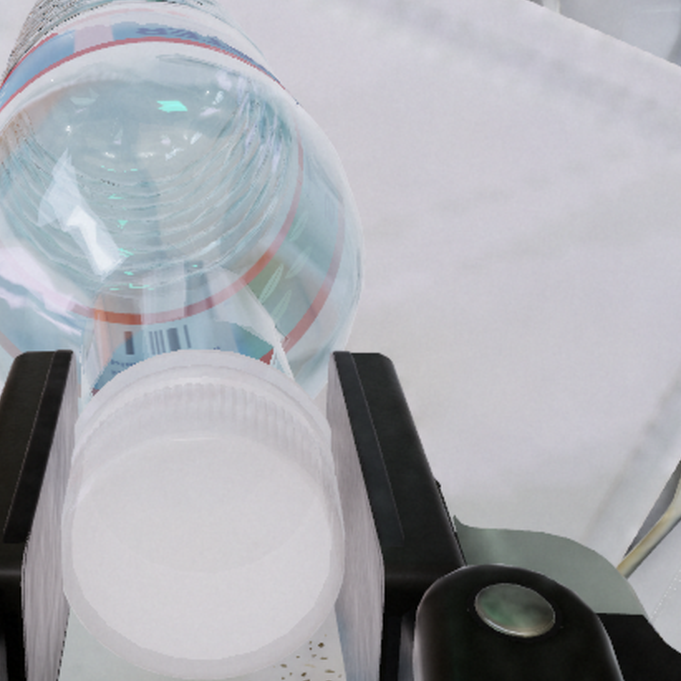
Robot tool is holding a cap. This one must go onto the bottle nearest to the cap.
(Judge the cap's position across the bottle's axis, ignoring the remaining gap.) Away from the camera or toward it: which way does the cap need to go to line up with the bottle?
toward
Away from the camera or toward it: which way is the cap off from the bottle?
away
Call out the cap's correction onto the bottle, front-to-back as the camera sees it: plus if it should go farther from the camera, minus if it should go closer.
-2 mm
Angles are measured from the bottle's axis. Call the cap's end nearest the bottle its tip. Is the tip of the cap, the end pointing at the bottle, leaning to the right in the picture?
Yes
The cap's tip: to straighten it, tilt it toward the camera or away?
Toward, by 2°.
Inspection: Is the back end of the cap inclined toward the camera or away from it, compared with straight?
The back end is inclined 2° toward the camera.
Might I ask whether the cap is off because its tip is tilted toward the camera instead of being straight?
No
